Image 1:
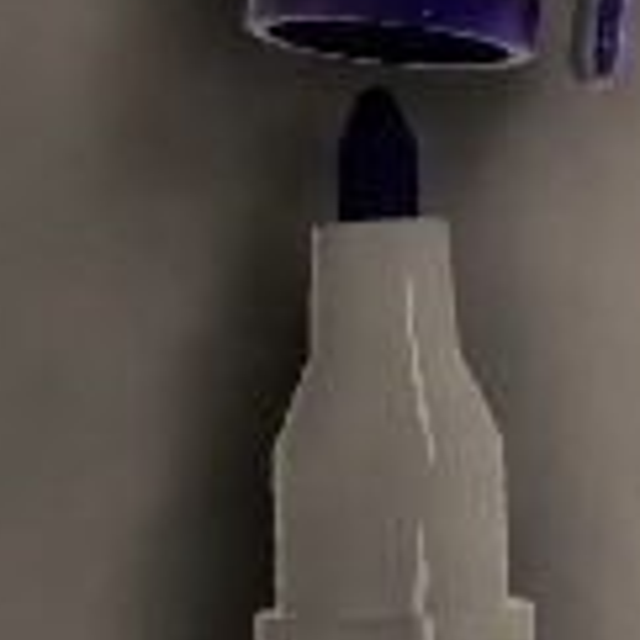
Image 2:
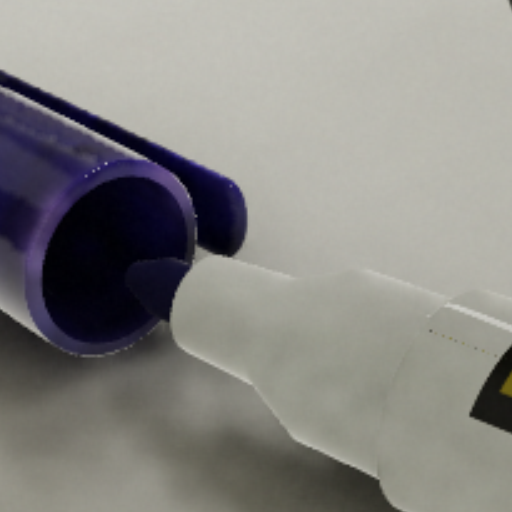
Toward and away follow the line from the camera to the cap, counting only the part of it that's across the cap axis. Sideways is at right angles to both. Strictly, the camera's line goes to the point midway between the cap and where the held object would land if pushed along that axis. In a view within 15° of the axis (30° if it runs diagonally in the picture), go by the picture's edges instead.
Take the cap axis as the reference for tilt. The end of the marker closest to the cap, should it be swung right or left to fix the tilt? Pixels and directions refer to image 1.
It should be swung right.

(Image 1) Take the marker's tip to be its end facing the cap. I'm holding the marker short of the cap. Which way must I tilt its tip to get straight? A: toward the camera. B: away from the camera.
B

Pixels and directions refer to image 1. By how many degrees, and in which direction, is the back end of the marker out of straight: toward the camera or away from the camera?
2°, away from the camera
